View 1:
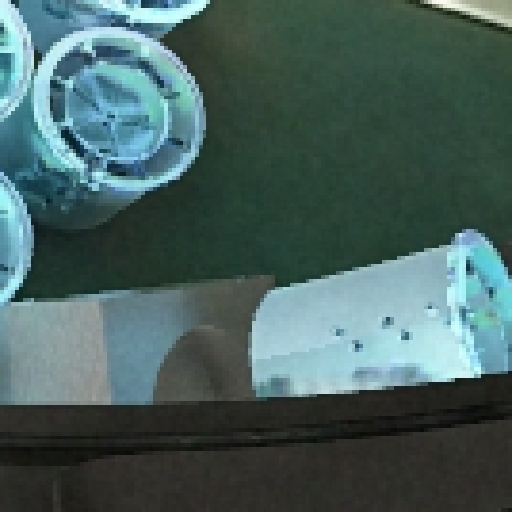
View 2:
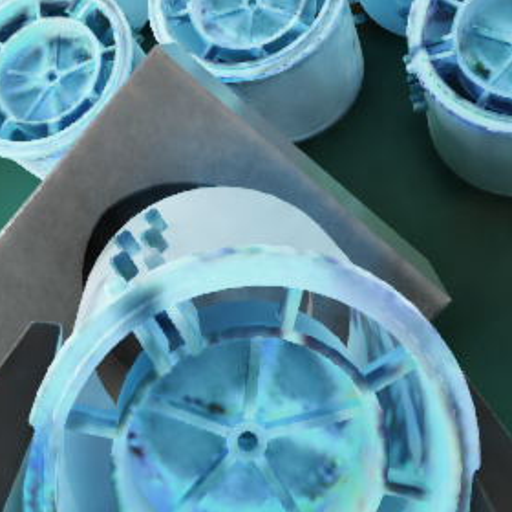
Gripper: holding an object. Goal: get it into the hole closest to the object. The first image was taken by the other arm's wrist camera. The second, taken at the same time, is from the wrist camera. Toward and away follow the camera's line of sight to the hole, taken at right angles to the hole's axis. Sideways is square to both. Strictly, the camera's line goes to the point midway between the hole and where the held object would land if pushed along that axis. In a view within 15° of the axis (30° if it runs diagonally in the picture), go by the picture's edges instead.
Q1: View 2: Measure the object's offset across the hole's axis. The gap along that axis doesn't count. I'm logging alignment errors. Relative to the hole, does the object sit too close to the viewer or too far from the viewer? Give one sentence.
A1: It sits too close to the viewer.
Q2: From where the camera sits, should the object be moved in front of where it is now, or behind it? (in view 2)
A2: behind
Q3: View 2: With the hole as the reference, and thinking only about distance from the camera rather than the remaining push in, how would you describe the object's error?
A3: Closer to the camera than the target
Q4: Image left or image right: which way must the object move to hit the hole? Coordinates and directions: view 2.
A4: Image left
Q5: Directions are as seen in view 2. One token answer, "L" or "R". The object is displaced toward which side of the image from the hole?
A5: R
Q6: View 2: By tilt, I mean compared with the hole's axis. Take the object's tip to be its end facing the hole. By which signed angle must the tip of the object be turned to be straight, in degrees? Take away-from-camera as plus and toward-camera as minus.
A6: -3°
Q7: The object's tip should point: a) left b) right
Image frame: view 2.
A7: b
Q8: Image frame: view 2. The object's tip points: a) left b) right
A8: a
